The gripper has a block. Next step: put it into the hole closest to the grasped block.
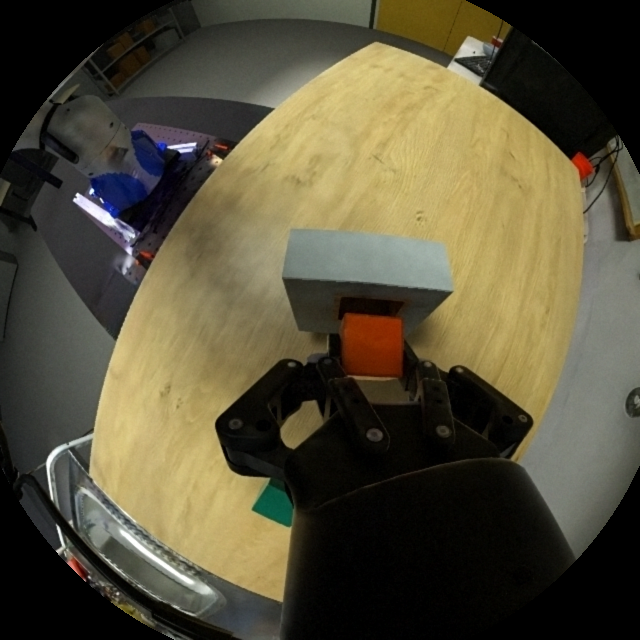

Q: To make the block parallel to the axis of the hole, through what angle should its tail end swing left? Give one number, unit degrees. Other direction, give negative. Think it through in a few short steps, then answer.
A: Leading end at (368, 322)
30 mm back along its center line: (366, 364)
If it were straight, that would be at (367, 364)
The difference has a component of 0.9 px left
At about 1.46 px/mm, that's 0.9 / 1.46 = 0.6 mm
Its tail end leans asin(0.6 / 30) = 1° that way, so its leading end points right
Answer: -1
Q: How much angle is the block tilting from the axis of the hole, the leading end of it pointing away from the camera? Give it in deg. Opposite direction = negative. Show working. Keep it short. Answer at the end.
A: If it were straight, the block would be seen about 70° from end-on
It's seen about 74° from end-on
Its tail end leans 74 - 70 = 4° farther from the camera, so its leading end points closer to the camera
Answer: -4
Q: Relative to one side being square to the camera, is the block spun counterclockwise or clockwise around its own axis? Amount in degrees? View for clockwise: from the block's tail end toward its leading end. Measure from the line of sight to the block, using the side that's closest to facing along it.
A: clockwise, 12°
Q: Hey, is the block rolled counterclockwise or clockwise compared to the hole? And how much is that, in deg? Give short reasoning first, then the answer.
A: Across its leading end, its midline runs from (341, 320) to (394, 324)
Matched to the hole, that would run from (341, 320) to (395, 324)
So it's rolled about 2° clockwise
Answer: clockwise, 2°
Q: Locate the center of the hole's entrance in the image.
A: (368, 311)
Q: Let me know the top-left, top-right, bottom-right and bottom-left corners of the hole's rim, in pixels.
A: (341, 296), (405, 301), (389, 323), (337, 320)
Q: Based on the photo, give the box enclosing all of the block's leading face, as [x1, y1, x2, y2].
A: [338, 311, 404, 331]
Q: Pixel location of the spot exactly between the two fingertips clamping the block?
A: (365, 347)
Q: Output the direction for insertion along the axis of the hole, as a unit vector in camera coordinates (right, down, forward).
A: [0.08, -0.94, 0.34]
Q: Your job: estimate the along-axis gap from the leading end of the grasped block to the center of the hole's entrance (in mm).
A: 8.3 mm
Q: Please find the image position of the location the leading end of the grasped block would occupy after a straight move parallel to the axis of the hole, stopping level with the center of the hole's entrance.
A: (368, 311)
